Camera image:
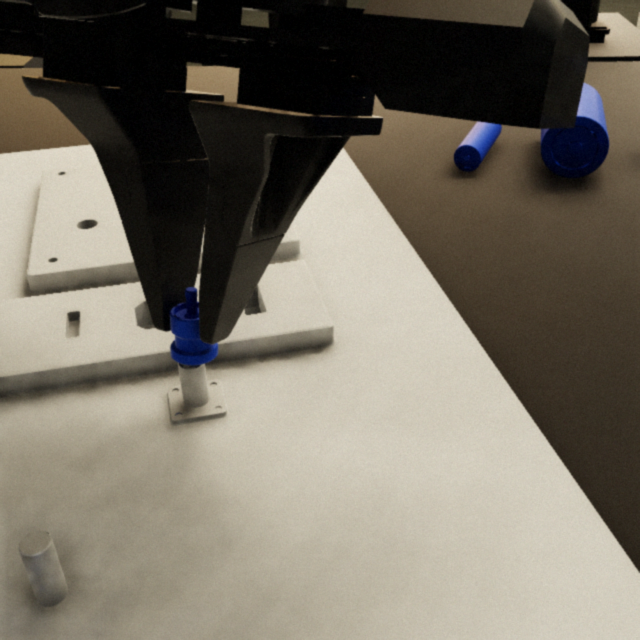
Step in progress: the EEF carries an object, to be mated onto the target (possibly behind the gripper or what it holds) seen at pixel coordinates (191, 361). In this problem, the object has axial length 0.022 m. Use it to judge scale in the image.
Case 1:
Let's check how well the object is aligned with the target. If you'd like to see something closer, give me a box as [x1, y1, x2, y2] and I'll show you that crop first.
[110, 250, 240, 380]
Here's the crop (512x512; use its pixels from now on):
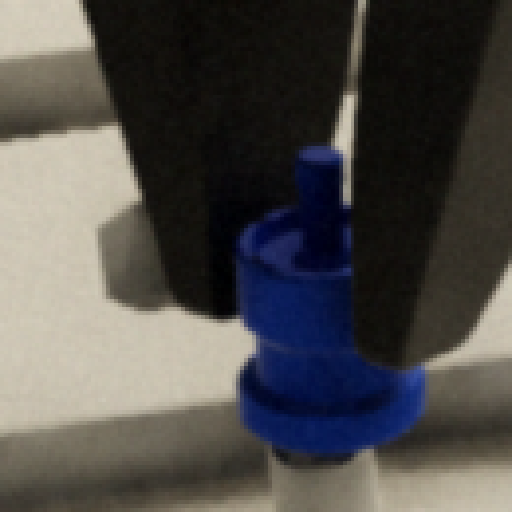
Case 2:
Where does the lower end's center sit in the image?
[333, 409]
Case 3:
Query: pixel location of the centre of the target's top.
[319, 440]
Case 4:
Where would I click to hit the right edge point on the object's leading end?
[426, 401]
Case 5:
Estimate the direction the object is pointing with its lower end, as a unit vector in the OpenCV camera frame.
[-0.03, 0.89, 0.46]
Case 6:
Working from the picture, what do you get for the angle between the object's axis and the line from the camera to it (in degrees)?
60°
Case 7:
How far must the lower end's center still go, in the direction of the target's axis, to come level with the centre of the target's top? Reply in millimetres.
3.4 mm
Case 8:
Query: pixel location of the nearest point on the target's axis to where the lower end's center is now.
[314, 405]
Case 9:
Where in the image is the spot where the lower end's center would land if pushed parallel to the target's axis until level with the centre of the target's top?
[338, 444]
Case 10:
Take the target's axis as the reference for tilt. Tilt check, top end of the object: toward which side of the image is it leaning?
Right
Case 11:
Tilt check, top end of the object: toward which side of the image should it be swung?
Left
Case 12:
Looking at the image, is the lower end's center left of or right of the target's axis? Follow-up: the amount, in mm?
Right, 1.4 mm
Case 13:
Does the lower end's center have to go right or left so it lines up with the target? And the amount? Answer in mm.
Left, 1.4 mm
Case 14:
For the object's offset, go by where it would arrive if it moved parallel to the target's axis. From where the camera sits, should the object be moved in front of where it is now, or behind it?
behind
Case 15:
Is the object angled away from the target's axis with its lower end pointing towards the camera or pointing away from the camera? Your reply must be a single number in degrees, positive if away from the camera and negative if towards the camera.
-6
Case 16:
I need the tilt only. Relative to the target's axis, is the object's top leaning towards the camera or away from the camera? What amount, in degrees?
Away, 6°
